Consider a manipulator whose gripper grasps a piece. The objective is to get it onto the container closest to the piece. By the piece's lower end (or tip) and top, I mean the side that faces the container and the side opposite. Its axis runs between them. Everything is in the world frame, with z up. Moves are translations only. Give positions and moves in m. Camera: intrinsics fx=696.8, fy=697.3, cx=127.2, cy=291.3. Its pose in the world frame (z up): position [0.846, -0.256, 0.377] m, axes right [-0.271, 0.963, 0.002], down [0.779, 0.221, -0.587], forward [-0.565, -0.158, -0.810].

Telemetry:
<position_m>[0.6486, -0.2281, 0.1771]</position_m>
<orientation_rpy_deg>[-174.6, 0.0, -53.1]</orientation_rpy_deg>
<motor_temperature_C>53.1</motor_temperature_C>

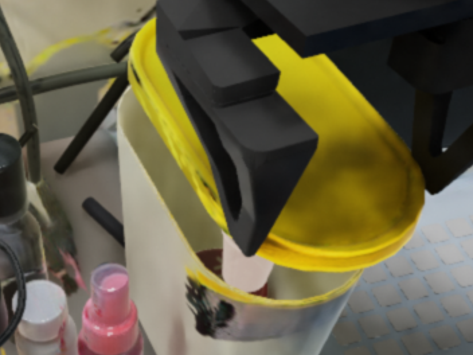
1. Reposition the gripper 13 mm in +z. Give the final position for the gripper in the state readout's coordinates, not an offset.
[0.6486, -0.2281, 0.1901]
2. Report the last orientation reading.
[-174.6, 0.0, -53.1]
